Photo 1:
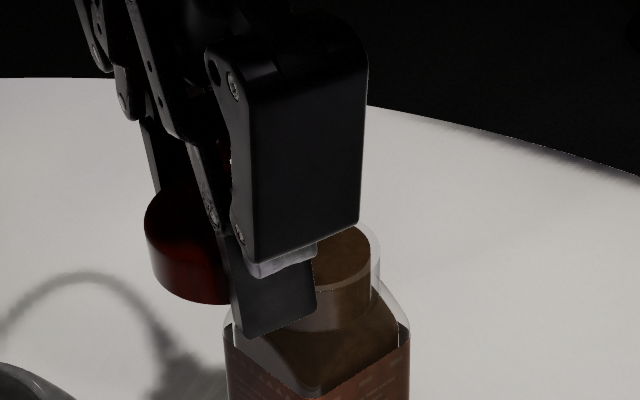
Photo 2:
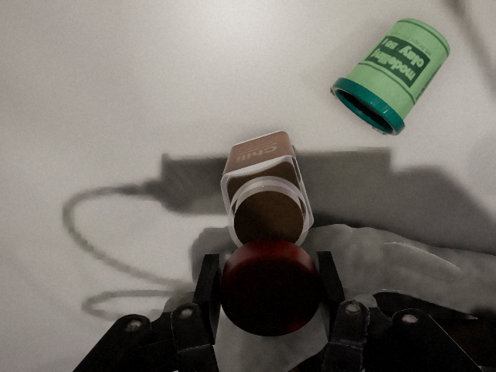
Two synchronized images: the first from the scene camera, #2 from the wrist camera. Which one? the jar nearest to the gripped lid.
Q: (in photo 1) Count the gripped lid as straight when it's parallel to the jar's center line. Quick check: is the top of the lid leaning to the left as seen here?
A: Yes.
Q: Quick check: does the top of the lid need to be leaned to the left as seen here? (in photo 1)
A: No.
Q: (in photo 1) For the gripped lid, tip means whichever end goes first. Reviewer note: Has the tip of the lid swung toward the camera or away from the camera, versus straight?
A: The tip has swung 1.5° away from the camera.
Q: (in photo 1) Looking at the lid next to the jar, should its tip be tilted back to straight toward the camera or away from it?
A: Its tip should be tilted back toward the camera.
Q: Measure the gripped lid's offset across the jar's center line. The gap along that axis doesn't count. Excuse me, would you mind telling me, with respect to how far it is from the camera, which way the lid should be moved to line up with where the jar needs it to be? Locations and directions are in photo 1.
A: Farther from the camera
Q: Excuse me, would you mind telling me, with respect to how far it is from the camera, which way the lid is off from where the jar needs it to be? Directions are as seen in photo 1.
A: Too near the camera
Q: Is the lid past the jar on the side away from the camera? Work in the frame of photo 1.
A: No
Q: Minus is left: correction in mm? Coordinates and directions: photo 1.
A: 22.8 mm
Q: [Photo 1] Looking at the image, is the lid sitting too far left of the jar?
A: Yes
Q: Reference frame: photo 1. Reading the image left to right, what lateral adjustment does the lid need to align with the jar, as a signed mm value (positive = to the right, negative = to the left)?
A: +22.8 mm
